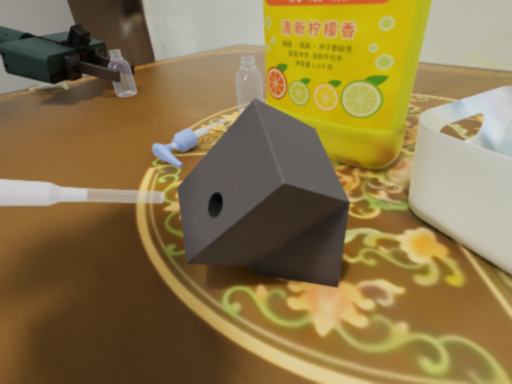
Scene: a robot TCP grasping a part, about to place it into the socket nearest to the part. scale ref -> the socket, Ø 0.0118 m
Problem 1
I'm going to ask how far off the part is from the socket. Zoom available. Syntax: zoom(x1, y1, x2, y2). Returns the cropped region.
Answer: zoom(100, 140, 280, 320)
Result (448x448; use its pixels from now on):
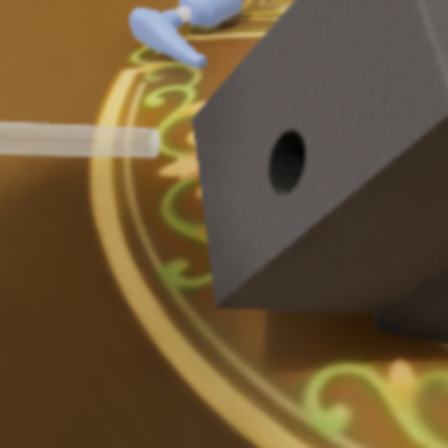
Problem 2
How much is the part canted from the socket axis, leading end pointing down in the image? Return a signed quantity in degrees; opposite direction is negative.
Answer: -8.3
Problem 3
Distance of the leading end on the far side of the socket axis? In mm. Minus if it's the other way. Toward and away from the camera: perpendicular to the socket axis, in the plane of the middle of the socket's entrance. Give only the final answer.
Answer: -3.3
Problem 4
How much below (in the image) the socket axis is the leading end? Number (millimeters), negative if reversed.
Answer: 1.0
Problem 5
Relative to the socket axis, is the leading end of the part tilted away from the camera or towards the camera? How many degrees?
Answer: towards, 3.2 deg
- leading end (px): [155, 143]
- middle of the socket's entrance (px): [286, 161]
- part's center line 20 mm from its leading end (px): [21, 138]
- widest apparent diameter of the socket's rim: 62 px
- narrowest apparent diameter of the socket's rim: 33 px
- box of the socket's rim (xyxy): [269, 131, 304, 192]
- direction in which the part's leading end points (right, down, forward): [0.80, 0.04, 0.60]
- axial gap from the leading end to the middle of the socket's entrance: 27.7 mm
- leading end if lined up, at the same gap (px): [148, 135]
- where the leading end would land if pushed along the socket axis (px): [295, 168]
